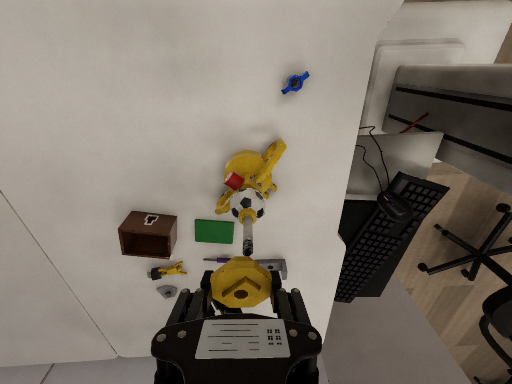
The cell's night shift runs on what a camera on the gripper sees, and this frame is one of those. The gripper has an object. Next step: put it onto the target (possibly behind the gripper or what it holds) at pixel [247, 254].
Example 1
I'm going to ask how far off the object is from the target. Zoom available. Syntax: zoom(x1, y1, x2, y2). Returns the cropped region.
zoom(190, 240, 290, 340)
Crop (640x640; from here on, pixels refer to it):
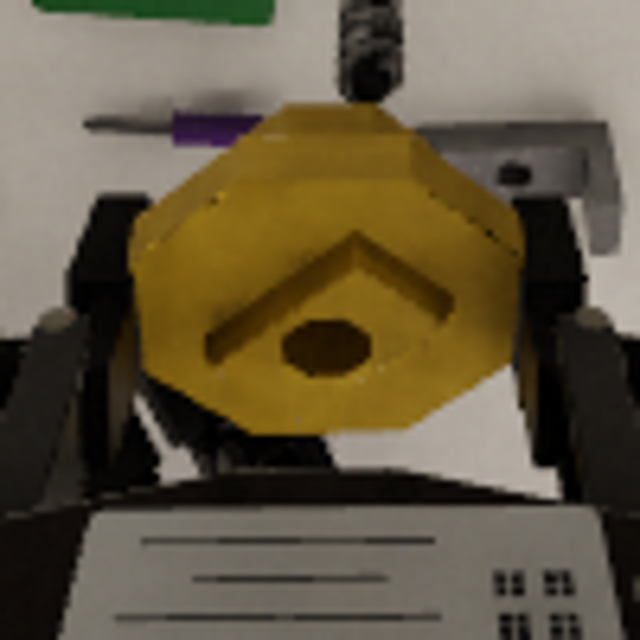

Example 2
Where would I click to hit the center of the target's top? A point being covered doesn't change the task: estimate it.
(370, 92)

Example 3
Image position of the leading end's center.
(331, 176)

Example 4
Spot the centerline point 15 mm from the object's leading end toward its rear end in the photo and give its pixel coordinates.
(329, 268)

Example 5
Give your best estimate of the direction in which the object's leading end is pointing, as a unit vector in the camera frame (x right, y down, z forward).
[-0.04, -0.49, 0.87]

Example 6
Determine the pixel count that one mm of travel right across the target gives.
6.9

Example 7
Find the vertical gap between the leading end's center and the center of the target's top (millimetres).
12

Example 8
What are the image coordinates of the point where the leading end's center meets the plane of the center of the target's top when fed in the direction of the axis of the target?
(333, 107)

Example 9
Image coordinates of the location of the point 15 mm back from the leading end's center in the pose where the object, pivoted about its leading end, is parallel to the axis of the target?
(329, 269)

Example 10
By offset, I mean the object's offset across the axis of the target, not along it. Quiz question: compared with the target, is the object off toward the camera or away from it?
Away from it

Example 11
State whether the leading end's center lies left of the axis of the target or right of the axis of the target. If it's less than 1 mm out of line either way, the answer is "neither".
Left

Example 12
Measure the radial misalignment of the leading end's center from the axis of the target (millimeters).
6
